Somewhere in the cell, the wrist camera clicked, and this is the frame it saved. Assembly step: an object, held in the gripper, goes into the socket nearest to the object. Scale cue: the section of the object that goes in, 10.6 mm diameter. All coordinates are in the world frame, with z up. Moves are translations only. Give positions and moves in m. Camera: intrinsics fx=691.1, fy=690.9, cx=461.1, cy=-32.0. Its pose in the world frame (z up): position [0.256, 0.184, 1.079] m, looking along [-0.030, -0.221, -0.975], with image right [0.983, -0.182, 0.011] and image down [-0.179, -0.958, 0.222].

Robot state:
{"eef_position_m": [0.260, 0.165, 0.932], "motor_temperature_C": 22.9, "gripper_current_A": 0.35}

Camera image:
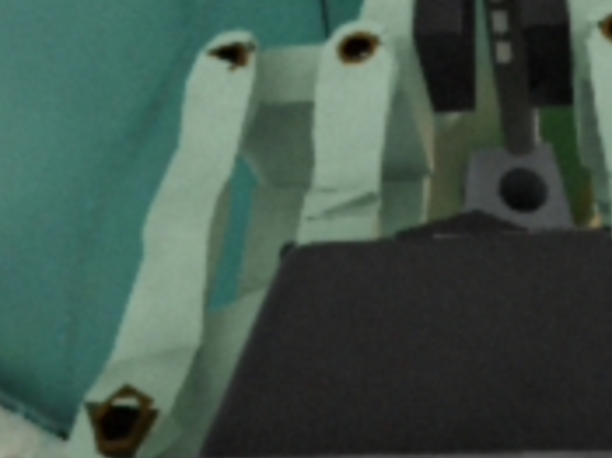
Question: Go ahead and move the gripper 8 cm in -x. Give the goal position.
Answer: [0.180, 0.165, 0.932]

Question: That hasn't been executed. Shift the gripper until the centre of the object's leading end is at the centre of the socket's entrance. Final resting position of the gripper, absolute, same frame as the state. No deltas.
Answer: [0.258, 0.144, 0.921]
